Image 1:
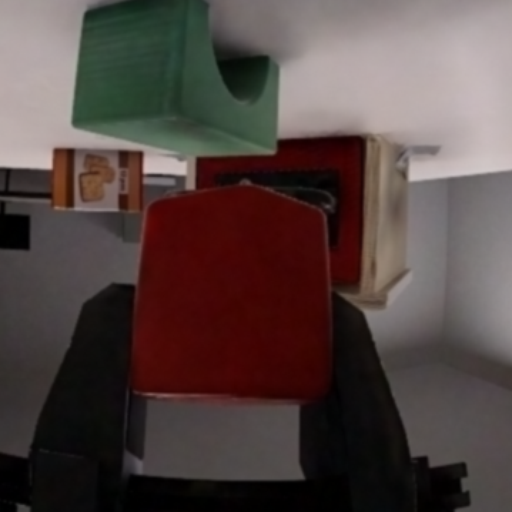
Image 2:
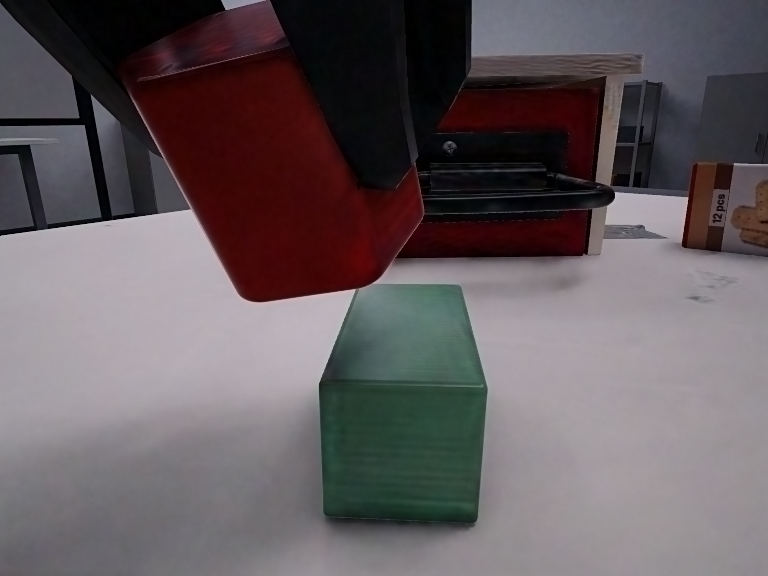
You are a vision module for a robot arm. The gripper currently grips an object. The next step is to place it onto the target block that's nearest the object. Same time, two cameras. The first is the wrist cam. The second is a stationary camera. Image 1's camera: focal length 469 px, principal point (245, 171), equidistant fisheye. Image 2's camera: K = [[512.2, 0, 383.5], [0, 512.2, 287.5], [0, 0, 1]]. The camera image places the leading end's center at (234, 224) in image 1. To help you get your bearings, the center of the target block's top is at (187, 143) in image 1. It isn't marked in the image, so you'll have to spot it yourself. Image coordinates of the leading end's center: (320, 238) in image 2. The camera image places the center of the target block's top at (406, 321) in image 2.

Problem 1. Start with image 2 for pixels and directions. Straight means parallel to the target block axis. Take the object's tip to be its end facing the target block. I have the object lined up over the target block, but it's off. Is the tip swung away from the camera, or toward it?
Away from the camera.
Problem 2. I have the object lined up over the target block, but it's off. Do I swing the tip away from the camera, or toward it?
Toward the camera.
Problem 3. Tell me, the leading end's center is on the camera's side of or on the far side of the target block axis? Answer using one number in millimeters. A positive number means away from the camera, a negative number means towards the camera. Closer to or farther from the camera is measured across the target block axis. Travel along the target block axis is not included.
-5.3
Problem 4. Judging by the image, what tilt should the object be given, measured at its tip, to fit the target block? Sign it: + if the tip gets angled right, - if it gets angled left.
-12°
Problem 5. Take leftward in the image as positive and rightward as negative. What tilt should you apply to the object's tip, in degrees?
12°
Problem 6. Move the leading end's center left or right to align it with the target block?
right
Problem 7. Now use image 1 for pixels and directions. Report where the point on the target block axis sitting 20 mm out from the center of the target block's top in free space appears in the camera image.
(185, 217)
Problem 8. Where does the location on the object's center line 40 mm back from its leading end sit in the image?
(229, 397)
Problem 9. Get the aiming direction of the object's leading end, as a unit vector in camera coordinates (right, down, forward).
[0.02, -0.86, 0.51]
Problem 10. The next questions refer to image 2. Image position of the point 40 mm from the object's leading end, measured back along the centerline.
(246, 33)
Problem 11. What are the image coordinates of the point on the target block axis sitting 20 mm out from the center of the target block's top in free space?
(406, 235)
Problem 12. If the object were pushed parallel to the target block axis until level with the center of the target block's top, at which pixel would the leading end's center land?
(325, 332)
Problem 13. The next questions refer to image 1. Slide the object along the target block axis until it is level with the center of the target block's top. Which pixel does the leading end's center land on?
(236, 135)
